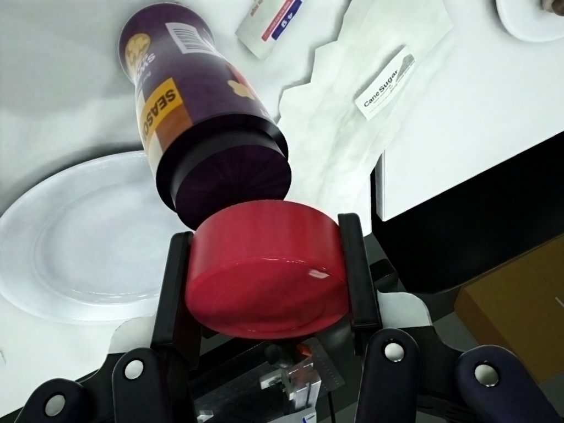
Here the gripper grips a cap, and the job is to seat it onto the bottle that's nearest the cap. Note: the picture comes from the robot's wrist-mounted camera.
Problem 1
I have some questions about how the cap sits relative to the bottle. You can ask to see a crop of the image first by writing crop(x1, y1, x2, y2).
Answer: crop(110, 90, 370, 350)
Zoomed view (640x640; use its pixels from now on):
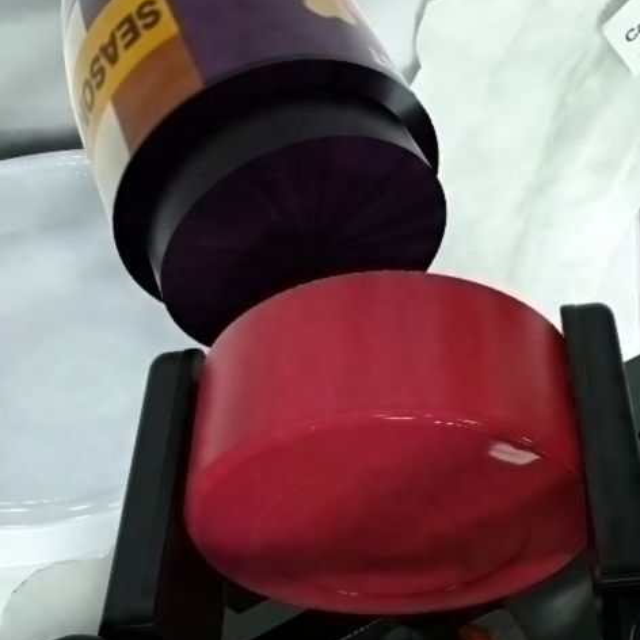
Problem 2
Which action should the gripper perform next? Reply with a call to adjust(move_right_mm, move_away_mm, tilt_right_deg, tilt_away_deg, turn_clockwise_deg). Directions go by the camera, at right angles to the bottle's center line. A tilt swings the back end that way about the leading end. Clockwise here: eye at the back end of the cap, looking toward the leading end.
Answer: adjust(-1.6, -6.4, 20, 6, 0)
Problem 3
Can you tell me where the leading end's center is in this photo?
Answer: [390, 395]
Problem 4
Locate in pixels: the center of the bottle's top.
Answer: [310, 256]
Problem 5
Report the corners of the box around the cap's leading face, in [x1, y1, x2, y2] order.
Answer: [201, 268, 577, 490]
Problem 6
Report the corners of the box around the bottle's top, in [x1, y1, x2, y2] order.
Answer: [159, 134, 447, 357]
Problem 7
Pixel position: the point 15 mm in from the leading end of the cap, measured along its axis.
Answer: [392, 496]
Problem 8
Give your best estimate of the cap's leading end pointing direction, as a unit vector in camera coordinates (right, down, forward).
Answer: [-0.03, -0.75, 0.66]
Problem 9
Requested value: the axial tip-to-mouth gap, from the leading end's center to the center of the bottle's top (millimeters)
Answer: 22.5
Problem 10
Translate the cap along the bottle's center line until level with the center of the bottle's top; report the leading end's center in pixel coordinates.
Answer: [333, 277]
